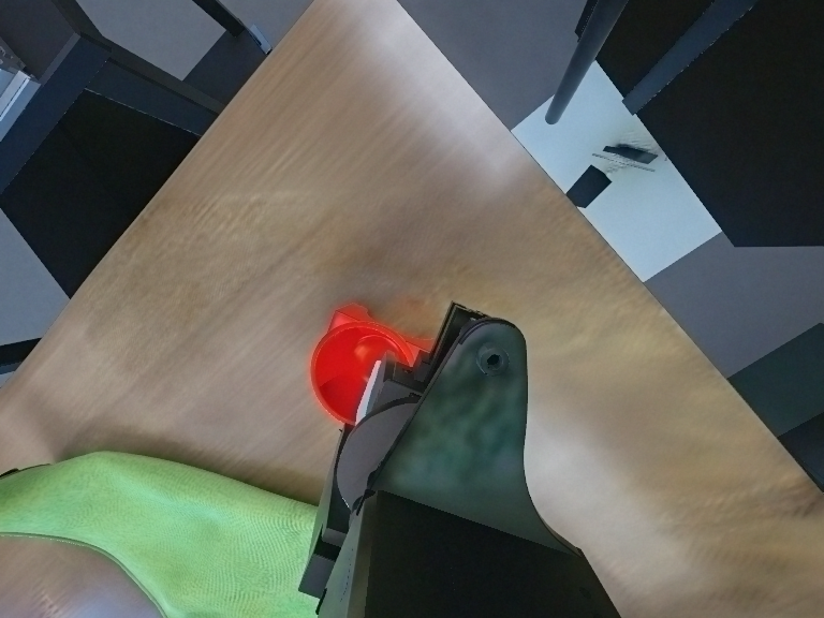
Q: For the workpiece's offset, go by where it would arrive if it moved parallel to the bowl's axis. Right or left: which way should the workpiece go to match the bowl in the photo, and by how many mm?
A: Left, 16 mm
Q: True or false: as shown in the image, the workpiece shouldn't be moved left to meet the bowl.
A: False
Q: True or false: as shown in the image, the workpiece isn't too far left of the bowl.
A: True
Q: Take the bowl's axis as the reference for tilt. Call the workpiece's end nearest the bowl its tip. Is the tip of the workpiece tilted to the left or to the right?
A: The tip is tilted to the left.
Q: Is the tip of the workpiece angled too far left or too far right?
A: Too far left
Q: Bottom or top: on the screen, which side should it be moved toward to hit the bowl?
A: top
